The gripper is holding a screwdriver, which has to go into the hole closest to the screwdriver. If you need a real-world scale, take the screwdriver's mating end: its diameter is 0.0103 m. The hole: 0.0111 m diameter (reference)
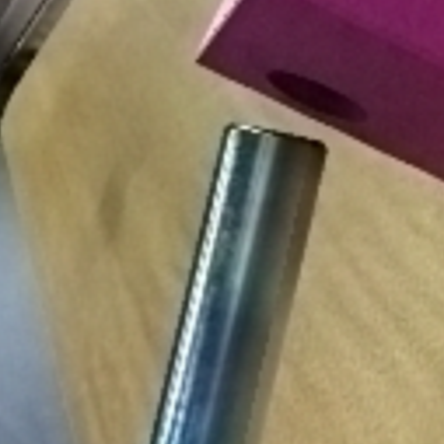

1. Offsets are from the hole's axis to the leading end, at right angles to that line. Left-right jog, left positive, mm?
-2 mm
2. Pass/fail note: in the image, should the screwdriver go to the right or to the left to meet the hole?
To the right
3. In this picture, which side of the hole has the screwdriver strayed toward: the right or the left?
It has strayed toward the left.
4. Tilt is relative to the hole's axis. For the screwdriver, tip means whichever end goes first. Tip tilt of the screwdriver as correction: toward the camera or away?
As correction, the tip should be tilted 10° away from the camera.
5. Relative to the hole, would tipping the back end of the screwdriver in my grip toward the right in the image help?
No
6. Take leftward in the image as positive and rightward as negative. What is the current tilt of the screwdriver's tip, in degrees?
12°
